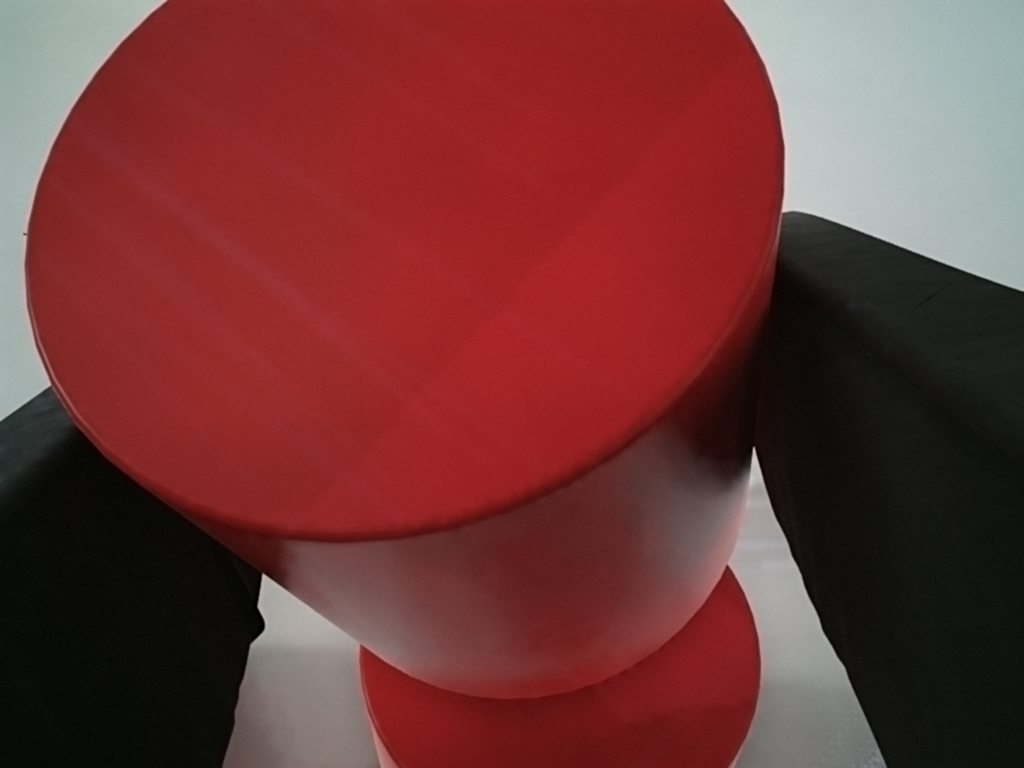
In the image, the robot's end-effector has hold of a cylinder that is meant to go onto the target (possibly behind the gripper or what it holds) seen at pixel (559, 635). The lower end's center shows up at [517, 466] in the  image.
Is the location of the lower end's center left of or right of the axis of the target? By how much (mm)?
5.1 mm left
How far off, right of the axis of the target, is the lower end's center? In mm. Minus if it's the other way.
-5.1
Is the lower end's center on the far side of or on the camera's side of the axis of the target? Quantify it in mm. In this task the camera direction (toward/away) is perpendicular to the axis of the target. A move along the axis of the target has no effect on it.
6.0 mm to the far side
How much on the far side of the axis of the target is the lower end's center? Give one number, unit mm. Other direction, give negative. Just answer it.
6.0
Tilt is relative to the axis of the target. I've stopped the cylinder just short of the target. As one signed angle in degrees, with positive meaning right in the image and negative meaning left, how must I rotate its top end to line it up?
8°
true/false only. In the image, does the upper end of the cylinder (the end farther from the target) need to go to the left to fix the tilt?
false
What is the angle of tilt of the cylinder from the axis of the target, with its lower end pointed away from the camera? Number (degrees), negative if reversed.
16
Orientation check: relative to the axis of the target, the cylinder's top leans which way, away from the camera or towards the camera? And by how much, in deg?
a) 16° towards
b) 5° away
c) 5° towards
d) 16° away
a
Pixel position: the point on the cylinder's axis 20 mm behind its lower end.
[479, 379]
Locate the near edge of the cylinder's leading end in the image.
[515, 700]
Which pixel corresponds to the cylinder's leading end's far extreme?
[518, 272]
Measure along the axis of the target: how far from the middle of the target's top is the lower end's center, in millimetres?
23.3 mm
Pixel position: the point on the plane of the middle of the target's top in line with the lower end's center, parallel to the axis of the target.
[516, 587]
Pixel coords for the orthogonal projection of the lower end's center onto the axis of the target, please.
[567, 519]
